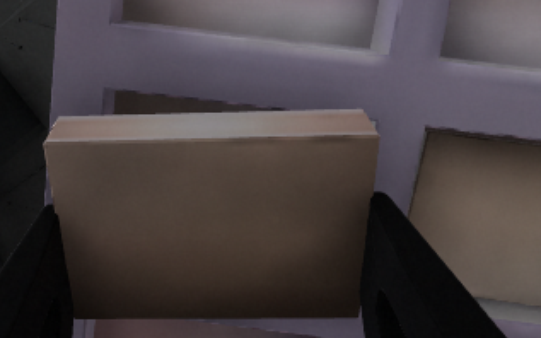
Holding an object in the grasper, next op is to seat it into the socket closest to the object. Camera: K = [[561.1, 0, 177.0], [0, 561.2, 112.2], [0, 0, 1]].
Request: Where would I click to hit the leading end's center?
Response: (210, 203)
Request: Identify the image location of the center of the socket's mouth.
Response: (228, 198)
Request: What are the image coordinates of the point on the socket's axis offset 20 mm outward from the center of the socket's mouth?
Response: (232, 238)
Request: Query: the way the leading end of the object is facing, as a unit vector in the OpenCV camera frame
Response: [0.04, -0.43, 0.90]
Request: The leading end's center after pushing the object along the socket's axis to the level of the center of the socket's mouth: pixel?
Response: (210, 176)
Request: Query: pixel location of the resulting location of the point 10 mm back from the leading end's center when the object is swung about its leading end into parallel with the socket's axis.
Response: (211, 225)
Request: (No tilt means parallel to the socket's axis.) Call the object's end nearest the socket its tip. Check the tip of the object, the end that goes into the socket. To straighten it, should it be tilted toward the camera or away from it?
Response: Away from it
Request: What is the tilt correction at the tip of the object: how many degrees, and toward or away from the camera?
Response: 13.1° away from the camera
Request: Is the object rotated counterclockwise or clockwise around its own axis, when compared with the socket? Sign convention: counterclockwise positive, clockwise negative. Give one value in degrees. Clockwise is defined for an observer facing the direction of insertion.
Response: 8.6
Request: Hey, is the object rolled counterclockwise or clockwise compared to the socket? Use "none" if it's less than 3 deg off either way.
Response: counterclockwise
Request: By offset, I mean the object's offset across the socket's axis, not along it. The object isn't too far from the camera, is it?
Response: No, it isn't.
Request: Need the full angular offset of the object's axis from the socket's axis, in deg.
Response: 13.1 deg
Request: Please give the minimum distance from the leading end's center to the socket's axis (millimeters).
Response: 6 mm
